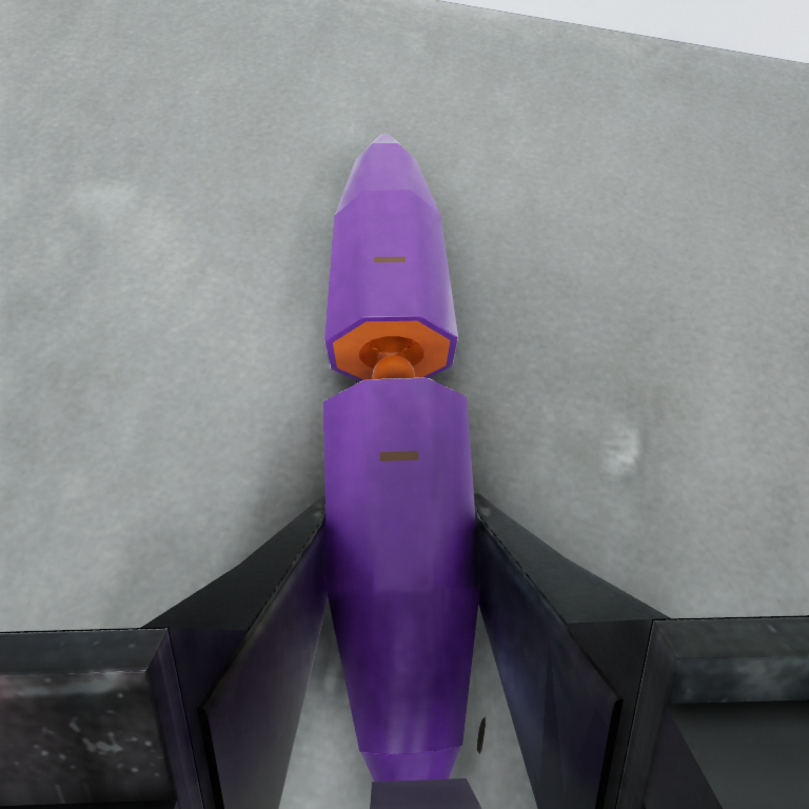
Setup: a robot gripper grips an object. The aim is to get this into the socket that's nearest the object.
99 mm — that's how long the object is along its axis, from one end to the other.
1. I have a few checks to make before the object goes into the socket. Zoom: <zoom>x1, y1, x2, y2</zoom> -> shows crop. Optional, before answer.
<zoom>250, 280, 500, 530</zoom>
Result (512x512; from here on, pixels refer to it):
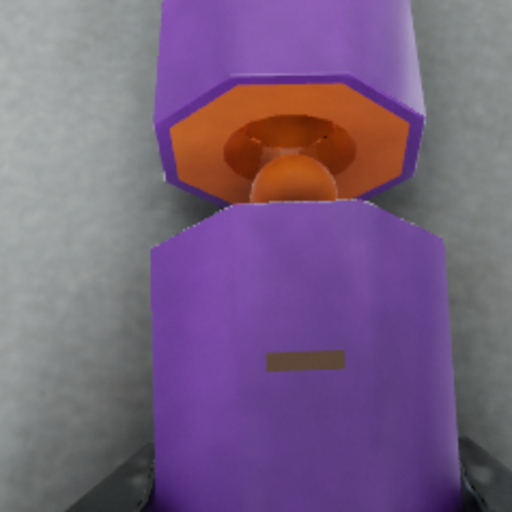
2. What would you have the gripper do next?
Move the object 1.9 mm away from the camera. Then push it straight in.
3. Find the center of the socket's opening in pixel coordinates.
(290, 151)
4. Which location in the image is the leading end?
(292, 160)
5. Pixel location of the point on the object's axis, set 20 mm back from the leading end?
(299, 305)
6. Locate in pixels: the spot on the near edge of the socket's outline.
(289, 115)
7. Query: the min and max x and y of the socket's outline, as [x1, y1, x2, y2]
[226, 116, 353, 183]
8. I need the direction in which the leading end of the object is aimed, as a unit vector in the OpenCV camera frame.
[-0.05, -0.90, 0.43]
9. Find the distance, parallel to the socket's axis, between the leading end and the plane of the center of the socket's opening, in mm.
2.5 mm
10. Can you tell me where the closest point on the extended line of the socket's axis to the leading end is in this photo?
(290, 168)
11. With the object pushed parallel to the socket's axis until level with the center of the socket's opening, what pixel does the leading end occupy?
(292, 143)
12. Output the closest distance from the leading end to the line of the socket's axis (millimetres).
1.9 mm
